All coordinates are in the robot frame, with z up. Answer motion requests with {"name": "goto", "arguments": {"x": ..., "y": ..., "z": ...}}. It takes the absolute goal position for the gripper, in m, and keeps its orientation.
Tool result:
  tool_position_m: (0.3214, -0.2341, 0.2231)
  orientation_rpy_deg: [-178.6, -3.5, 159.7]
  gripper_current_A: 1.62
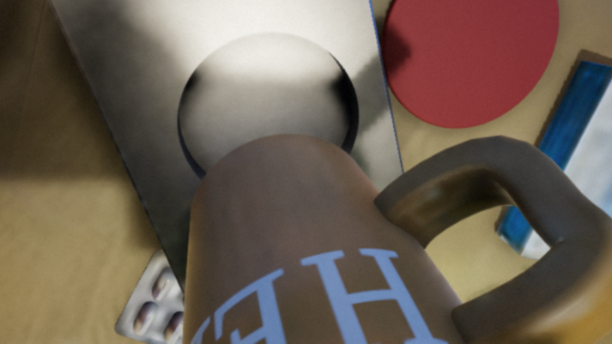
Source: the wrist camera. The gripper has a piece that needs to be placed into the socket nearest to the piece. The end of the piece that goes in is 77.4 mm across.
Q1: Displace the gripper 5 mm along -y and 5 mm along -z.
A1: {"name": "goto", "arguments": {"x": 0.3214, "y": -0.2391, "z": 0.2181}}
